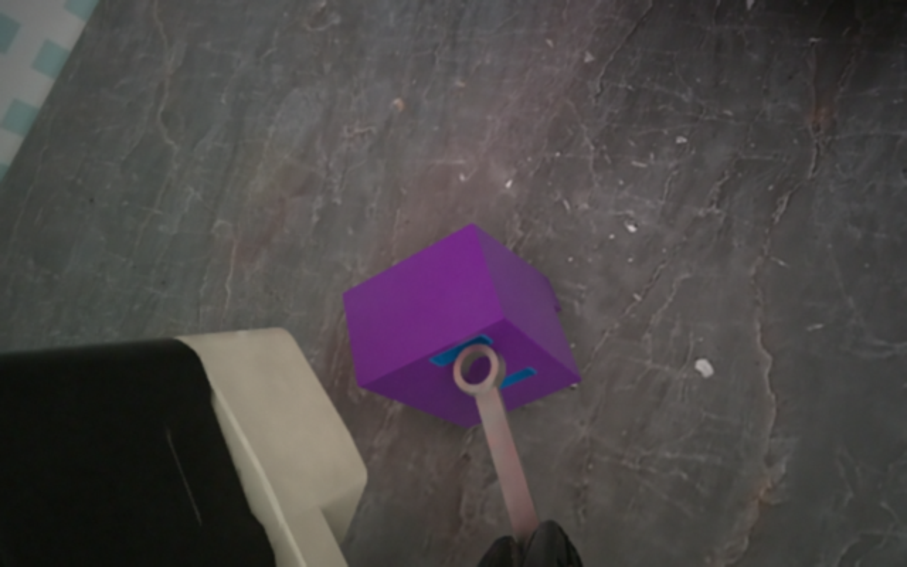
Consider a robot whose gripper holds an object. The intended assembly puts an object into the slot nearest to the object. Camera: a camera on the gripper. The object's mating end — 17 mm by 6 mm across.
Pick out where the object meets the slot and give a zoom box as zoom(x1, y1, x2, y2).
zoom(340, 290, 570, 520)
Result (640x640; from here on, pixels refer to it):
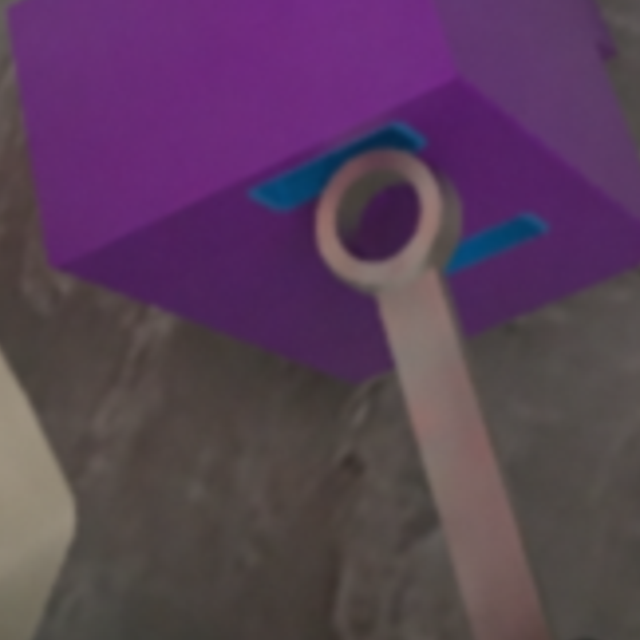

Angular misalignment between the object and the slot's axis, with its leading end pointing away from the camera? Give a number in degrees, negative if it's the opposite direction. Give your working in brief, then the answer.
Leading end at [369, 158]
50 mm back along its center line: [497, 579]
If it were straight, that would be at [491, 582]
The difference has a component of 1.2 px toward the camera
At about 1.87 px/mm, that's 1.2 / 1.87 = 0.6 mm
Its back end leans asin(0.6 / 50) = 1° that way, so its leading end points away from the camera
Answer: 1

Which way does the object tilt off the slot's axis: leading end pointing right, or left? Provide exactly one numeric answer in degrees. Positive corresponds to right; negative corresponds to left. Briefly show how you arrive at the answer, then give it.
Leading end at [369, 158]
50 mm back along its center line: [497, 579]
If it were straight, that would be at [491, 582]
The difference has a component of 7.0 px right
At about 9.68 px/mm, that's 7.0 / 9.68 = 0.7 mm
Its back end leans asin(0.7 / 50) = 1° that way, so its leading end points left
Answer: -1

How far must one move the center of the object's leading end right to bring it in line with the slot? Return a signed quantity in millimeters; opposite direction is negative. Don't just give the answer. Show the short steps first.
Leading end at [369, 158], slot at [337, 168]
Gap along the axis ≈ 0.7 mm
Pushed straight in, it lands at [367, 153]
Its miss has a component of 32.9 px right
Scale that way ≈ 8.33 px/mm
Offset = 32.9 / 8.33 = 3.9 mm
Answer: -3.9

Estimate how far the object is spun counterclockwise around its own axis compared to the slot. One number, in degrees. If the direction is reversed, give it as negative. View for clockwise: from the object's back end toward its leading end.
0

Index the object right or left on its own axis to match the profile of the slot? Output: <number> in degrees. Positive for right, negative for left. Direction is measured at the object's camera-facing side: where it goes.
0

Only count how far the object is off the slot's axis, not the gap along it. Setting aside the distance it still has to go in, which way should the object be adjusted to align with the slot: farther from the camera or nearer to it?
Farther

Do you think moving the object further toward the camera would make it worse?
Yes
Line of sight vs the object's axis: 64 degrees
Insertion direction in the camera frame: [-0.24, -0.82, 0.52]
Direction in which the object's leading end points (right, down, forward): [-0.25, -0.81, 0.53]
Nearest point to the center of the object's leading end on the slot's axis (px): [339, 173]
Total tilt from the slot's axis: 1 degree
